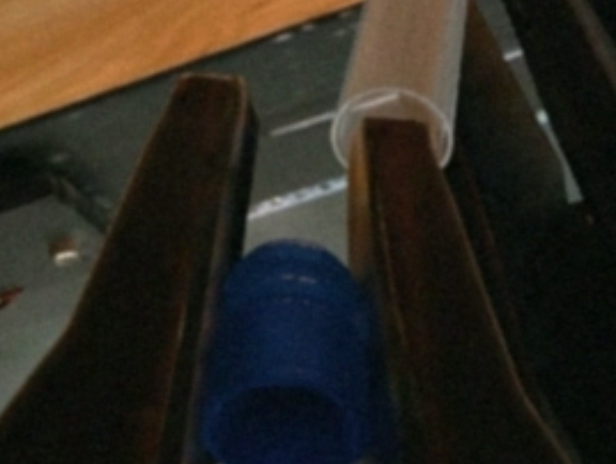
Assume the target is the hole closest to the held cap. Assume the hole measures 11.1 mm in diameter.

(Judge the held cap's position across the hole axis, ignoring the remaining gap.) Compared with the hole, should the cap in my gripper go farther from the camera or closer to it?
It should go farther from the camera.

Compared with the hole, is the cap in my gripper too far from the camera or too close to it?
It's too close to the camera.

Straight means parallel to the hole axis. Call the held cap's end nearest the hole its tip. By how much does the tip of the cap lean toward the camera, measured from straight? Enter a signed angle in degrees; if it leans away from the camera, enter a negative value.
4°

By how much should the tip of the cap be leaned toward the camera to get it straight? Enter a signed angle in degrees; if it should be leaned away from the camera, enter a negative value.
-4°

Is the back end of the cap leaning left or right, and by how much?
Right, 8°

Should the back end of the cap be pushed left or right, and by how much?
Left, 8°

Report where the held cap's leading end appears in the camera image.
(291, 277)

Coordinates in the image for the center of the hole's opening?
(390, 139)

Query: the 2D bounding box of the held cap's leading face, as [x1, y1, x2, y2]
[228, 231, 356, 322]

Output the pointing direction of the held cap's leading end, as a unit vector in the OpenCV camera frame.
[0.10, -0.62, 0.78]

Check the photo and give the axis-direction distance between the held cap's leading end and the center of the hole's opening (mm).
25.8 mm

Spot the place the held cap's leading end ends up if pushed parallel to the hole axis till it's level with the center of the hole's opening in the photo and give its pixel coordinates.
(333, 115)
